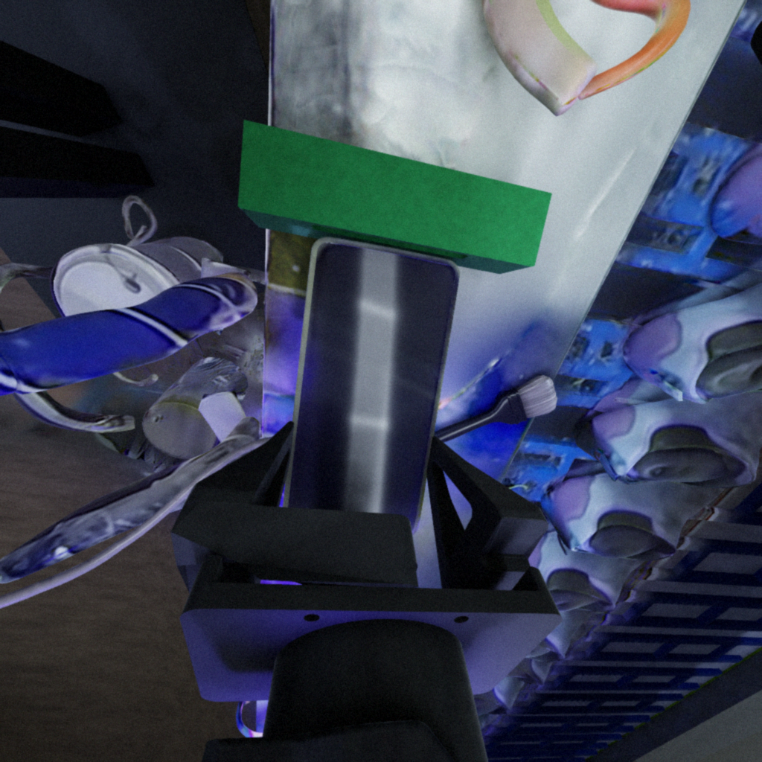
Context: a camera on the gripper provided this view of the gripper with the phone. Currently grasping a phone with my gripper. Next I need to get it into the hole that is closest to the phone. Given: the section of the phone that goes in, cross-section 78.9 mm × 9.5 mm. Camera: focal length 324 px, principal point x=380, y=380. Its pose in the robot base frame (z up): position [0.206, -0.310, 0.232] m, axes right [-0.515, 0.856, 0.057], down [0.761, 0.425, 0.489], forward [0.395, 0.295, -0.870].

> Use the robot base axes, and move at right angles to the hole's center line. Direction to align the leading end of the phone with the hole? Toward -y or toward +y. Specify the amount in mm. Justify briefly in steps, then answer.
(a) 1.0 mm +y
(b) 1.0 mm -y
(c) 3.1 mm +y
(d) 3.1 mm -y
Move to the right ≈ 0.3 mm, along [-0.38, 0.92, 0.10]
Move further from the camera ≈ -6.3 mm, along [0.24, 0.20, -0.95]
y: 0.3 × 0.92 + -6.3 × 0.2 = -1.0 mm
Answer: b

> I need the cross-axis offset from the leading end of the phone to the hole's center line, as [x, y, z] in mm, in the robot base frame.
[-1.6, -1.0, 6.0]

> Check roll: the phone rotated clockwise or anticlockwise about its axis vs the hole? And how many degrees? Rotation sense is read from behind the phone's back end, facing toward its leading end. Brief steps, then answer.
Across its leading end, its midline runs from x=322, y=236 to x=452, y=261
Matched to the hole, that would run from x=322, y=236 to x=453, y=260
So it's rolled about 1° clockwise
Answer: Clockwise, 1°

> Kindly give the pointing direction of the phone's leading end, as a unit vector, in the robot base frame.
[-0.87, -0.33, -0.36]

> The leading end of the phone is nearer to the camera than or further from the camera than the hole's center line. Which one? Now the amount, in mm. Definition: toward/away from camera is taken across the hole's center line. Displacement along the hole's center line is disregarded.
Unclear from this view: somewhere between 5.0 mm further and 14.0 mm further. A closer look or another angle would help.

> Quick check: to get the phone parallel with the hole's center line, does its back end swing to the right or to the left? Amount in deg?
Left, 1°

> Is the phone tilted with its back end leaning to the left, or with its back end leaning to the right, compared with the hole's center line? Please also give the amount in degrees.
Right, 1°

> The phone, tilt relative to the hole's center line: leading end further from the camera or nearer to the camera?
Further

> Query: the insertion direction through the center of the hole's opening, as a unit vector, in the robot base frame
[-0.89, -0.33, -0.30]

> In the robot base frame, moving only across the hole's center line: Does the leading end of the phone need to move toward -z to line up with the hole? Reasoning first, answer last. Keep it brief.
Move to the right ≈ 0.3 mm, along [-0.38, 0.92, 0.10]
Move further from the camera ≈ -6.3 mm, along [0.24, 0.20, -0.95]
z: 0.3 × 0.1 + -6.3 × -0.95 = 6.0 mm
Answer: No
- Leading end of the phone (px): x=389, y=249
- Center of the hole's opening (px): x=391, y=242
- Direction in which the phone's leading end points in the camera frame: [0.14, -0.98, -0.13]
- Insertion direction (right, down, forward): [0.16, -0.97, -0.19]
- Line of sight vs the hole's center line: 78°
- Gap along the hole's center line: 1.9 mm
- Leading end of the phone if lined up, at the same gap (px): x=390, y=246
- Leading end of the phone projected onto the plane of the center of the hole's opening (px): x=390, y=245
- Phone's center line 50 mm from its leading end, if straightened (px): x=374, y=343
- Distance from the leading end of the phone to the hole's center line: 6.3 mm
